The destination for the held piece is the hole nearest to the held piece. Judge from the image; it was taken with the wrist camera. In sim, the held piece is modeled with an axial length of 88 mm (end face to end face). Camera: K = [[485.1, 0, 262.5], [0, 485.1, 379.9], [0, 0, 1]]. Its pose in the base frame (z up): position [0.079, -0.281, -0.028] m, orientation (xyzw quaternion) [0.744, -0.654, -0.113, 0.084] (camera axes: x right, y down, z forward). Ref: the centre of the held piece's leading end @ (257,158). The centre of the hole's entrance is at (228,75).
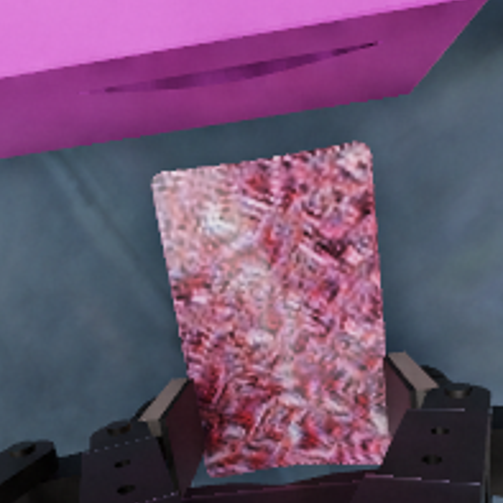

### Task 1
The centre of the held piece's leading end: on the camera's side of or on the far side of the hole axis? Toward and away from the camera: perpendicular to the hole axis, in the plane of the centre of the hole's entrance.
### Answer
far side

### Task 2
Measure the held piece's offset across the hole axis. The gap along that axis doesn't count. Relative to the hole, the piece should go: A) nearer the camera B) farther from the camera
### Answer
A

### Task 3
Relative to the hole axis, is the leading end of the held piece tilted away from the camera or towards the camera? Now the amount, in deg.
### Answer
1° towards

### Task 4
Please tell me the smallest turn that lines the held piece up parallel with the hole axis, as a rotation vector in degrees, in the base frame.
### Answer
[0, 1, -1]

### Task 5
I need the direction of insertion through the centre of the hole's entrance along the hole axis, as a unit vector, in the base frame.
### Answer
[0.97, 0.25, 0.00]

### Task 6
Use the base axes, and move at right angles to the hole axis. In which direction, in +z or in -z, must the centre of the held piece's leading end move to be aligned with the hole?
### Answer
+z

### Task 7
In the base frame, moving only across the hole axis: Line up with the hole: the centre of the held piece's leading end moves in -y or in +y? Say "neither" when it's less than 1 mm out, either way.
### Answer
+y
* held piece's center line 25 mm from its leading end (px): (271,258)
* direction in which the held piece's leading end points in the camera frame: [-0.14, -0.95, -0.28]
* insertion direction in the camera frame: [-0.13, -0.96, -0.26]
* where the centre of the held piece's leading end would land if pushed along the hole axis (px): (251,110)
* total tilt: 1°
